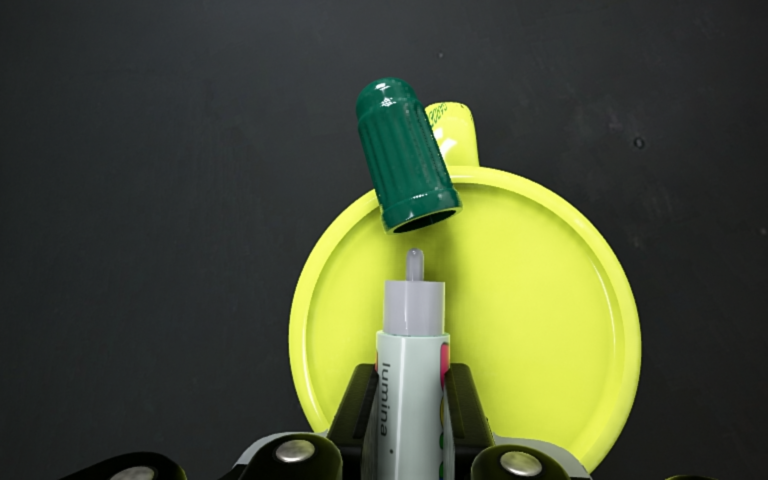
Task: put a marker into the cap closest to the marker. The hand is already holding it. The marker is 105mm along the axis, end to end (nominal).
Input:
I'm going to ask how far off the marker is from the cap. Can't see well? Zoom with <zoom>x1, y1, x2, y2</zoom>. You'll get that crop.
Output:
<zoom>250, 90, 640, 480</zoom>
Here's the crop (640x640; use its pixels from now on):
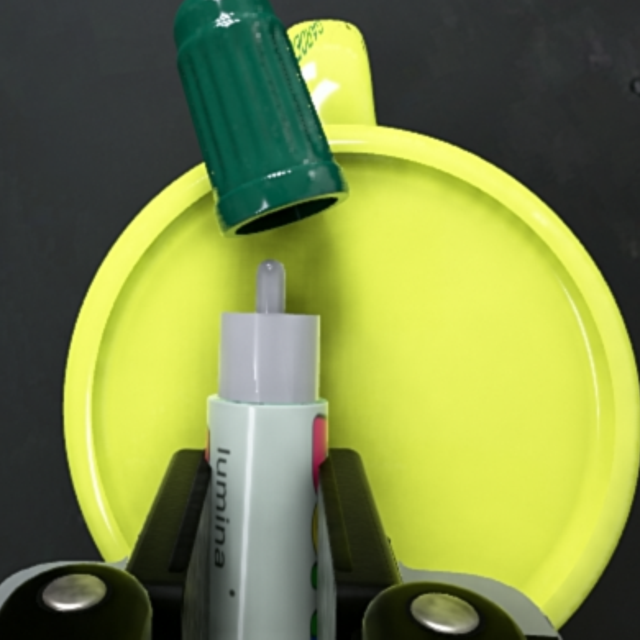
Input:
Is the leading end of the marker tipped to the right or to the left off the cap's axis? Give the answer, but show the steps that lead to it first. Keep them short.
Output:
Leading end at [271, 259]
30 mm back along its center line: [267, 484]
If it were straight, that would be at [341, 475]
The difference has a component of 73.1 px to the left
At about 7.58 px/mm, that's 73.1 / 7.58 = 9.6 mm
Its tail end leans asin(9.6 / 30) = 19° that way, so its leading end points to the right
Answer: Right
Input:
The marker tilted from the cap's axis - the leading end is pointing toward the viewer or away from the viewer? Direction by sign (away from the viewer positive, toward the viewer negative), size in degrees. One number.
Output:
0
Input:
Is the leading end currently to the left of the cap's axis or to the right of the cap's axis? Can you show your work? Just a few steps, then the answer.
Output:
Leading end at [271, 259], cap at [286, 216]
Gap along the axis ≈ 4.9 mm
Pushed straight in, it lands at [260, 225]
Its miss has a component of 27.5 px to the left
Scale that way ≈ 7.29 px/mm
Offset = 27.5 / 7.29 = 3.8 mm
Answer: Left
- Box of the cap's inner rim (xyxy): [235, 197, 338, 234]
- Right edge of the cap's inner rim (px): [338, 199]
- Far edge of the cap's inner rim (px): [287, 224]
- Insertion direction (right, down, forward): [-0.30, -0.94, 0.14]
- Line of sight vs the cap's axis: 81 degrees
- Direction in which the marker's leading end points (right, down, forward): [0.02, -0.99, 0.11]
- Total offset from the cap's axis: 3.8 mm
